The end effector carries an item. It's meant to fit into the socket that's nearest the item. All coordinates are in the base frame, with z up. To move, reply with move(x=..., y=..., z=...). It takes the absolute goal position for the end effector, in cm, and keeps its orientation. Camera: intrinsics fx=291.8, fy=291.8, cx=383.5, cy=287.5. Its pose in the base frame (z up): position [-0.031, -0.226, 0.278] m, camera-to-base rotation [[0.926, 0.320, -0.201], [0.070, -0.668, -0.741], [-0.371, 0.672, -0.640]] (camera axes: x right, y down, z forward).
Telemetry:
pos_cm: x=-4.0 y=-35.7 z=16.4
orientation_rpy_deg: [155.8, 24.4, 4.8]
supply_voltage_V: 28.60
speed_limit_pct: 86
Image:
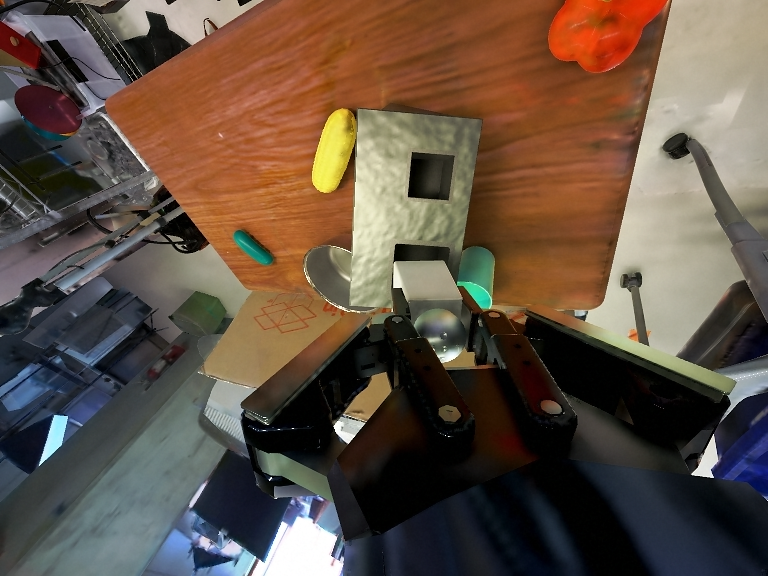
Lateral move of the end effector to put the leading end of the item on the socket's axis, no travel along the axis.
move(x=-4.0, y=-35.1, z=16.0)
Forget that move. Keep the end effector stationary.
move(x=-4.0, y=-35.7, z=16.4)
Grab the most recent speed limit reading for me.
86%
